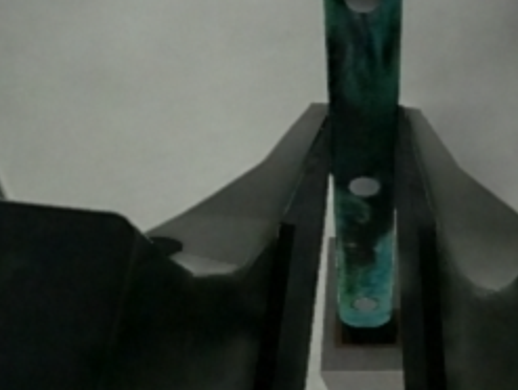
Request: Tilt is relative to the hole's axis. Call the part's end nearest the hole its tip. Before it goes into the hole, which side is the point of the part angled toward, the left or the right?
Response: It's angled toward the left.
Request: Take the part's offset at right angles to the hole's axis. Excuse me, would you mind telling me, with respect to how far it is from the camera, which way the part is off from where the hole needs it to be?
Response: Too far from the camera
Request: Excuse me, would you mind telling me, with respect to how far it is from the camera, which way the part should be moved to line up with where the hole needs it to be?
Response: Nearer the camera
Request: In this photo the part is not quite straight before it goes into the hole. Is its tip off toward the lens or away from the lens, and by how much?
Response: Toward the lens, 2°
